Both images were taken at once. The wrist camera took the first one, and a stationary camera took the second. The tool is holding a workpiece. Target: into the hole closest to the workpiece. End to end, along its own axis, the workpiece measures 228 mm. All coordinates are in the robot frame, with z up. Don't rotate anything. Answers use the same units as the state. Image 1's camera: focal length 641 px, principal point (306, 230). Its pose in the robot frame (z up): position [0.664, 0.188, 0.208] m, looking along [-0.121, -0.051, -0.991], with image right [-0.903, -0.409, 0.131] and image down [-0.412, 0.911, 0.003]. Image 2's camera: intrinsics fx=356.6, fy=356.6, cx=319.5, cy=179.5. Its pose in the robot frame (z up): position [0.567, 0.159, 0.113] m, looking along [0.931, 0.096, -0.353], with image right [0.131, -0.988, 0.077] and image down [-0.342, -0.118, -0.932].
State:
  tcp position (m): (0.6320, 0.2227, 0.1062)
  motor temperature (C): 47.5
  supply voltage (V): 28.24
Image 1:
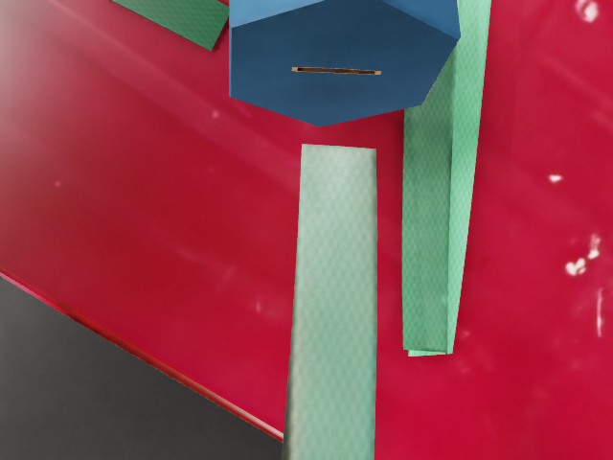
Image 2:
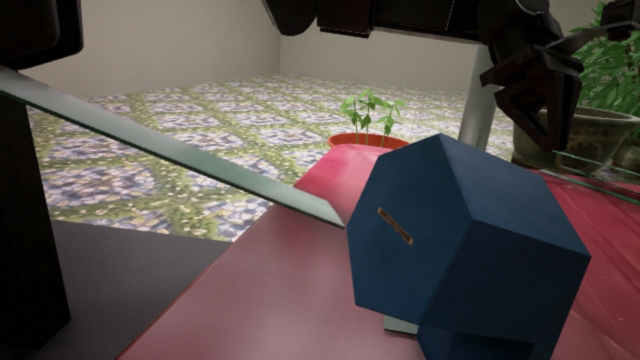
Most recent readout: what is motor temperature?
47.5 C
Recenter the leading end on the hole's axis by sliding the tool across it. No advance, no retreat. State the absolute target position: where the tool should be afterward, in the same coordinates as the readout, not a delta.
(0.6324, 0.2223, 0.1078)
